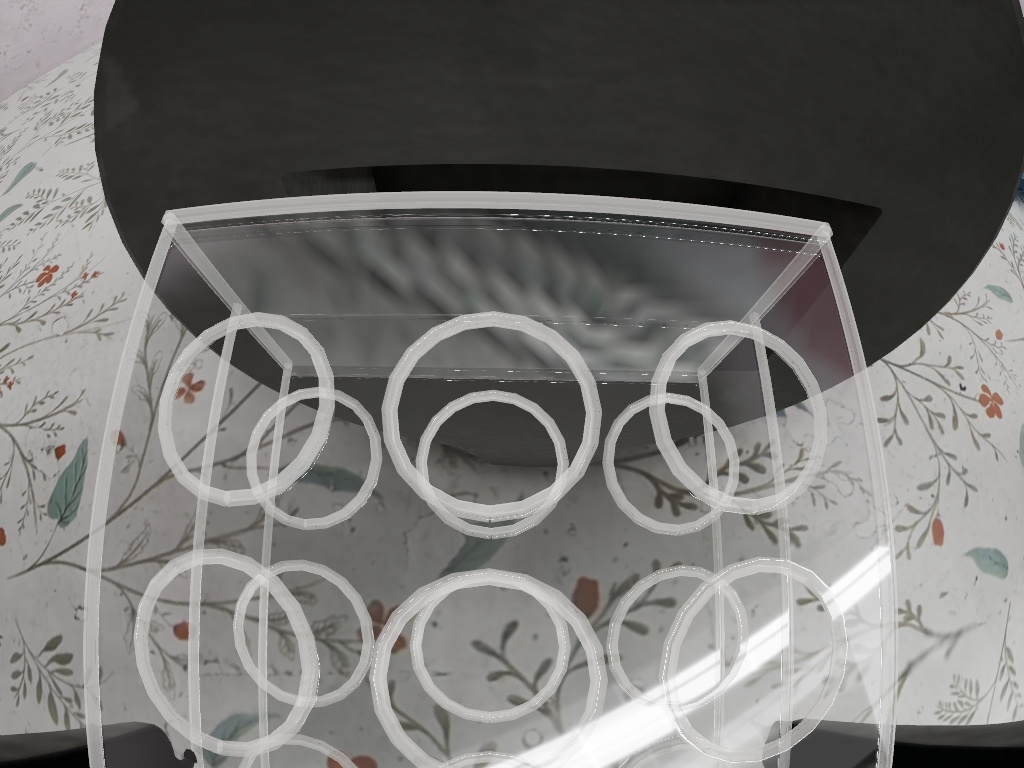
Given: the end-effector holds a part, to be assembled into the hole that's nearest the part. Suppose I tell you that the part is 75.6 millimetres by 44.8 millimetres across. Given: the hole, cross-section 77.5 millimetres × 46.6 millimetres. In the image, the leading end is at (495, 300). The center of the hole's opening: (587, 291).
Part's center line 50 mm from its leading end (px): (489, 699)
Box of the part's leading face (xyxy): [161, 208, 833, 369]
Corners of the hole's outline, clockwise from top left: (279, 173), (885, 209), (757, 371), (358, 366)
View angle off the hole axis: 53°
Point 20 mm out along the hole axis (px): (598, 418)
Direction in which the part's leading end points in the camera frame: [0.01, -0.94, 0.35]
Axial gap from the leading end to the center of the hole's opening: 5 mm
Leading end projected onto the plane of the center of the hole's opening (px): (495, 273)
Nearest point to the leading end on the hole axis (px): (589, 317)
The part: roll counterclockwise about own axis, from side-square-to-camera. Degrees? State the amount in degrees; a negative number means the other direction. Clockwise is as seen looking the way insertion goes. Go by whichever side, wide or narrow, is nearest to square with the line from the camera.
0
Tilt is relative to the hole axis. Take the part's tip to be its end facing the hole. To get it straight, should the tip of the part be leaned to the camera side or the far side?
Lean it 6° to the far side.
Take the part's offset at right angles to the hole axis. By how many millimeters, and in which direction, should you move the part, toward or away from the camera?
5 mm away from the camera
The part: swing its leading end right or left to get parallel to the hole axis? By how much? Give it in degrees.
Left, 1°
